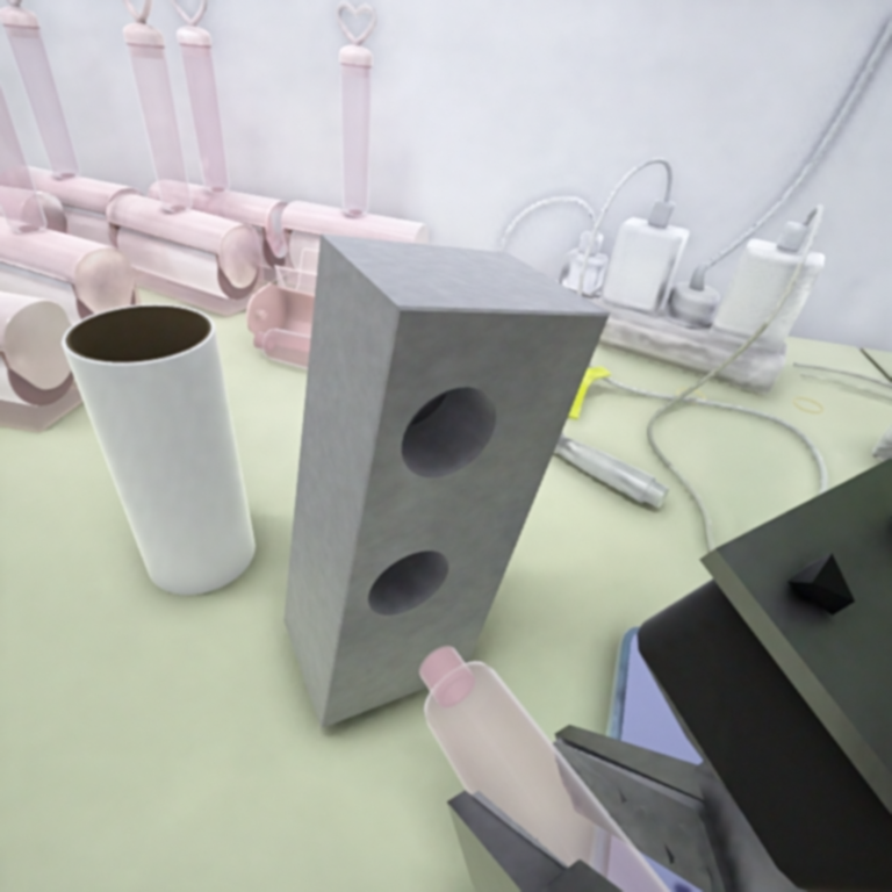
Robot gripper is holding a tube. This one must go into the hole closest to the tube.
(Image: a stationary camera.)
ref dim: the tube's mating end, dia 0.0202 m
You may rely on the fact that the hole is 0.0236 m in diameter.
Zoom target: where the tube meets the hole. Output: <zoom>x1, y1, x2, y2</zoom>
<zoom>210, 352, 750, 892</zoom>
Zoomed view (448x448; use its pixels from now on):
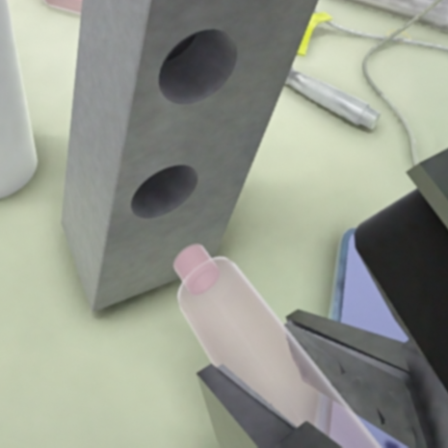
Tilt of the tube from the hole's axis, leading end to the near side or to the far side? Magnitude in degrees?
far side, 7.3°
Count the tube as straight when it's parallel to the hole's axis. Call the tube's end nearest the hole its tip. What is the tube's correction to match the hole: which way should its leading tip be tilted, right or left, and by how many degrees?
Right, 4.6 degrees
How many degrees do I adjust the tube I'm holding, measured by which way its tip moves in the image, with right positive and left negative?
4.6°
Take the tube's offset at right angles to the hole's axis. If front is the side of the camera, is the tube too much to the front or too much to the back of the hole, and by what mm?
Too much to the back, 11.2 mm.
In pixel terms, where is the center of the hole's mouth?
(165, 192)
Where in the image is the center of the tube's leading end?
(188, 257)
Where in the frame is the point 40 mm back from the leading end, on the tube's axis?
(271, 378)
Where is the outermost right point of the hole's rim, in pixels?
(197, 172)
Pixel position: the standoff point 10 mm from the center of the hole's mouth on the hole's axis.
(179, 216)
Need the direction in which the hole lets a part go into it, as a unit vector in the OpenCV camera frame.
[-0.48, -0.57, 0.67]
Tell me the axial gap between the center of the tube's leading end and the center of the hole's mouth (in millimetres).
17.3 mm
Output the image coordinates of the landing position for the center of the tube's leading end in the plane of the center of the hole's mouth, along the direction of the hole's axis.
(164, 214)
